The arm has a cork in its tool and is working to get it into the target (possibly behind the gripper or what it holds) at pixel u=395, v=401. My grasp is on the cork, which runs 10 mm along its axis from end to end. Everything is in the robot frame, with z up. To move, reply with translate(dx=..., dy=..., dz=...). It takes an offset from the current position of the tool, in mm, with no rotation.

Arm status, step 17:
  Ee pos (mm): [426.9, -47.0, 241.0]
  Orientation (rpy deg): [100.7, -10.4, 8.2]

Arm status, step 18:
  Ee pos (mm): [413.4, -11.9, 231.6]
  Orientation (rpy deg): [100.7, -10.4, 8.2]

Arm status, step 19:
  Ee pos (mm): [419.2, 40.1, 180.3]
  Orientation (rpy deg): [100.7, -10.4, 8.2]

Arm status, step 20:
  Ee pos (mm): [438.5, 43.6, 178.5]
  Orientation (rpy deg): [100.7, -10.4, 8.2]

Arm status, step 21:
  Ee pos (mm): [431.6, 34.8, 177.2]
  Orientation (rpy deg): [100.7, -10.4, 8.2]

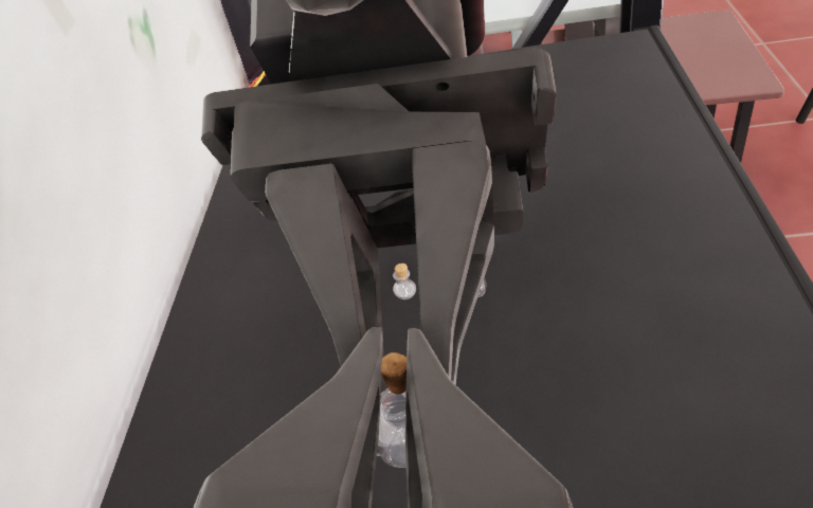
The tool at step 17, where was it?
[426.9, -47.0, 241.0]
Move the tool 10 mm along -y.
translate(dx=0.0, dy=-10.0, dz=0.0)
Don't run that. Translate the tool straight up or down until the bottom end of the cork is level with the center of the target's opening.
translate(dx=0.0, dy=0.0, dz=-1.9)
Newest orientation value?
[100.7, -10.4, 8.2]
